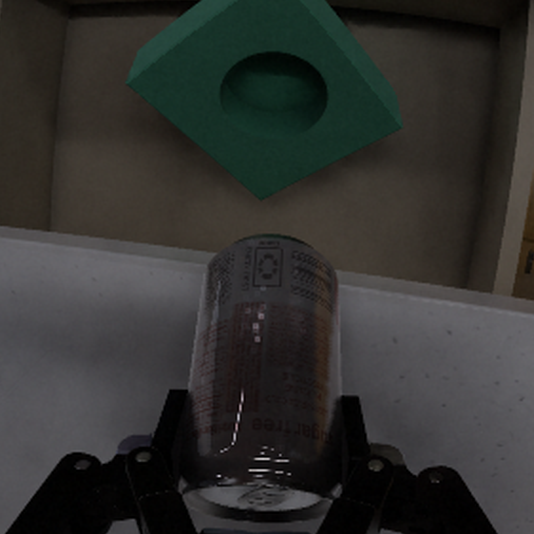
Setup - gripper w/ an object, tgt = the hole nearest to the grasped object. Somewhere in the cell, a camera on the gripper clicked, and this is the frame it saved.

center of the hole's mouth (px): (273, 97)
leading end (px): (271, 268)
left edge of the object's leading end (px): (218, 265)
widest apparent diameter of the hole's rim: 108 px
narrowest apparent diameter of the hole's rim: 86 px
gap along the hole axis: 106 mm
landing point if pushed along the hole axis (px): (277, 119)
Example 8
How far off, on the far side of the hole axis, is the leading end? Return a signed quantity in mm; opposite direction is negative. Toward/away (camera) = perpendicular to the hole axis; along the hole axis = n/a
15
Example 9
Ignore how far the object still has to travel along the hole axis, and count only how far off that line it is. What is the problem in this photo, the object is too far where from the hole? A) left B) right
B
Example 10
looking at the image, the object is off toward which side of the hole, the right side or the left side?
the right side
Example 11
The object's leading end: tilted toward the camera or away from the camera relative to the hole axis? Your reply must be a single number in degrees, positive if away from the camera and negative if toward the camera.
1
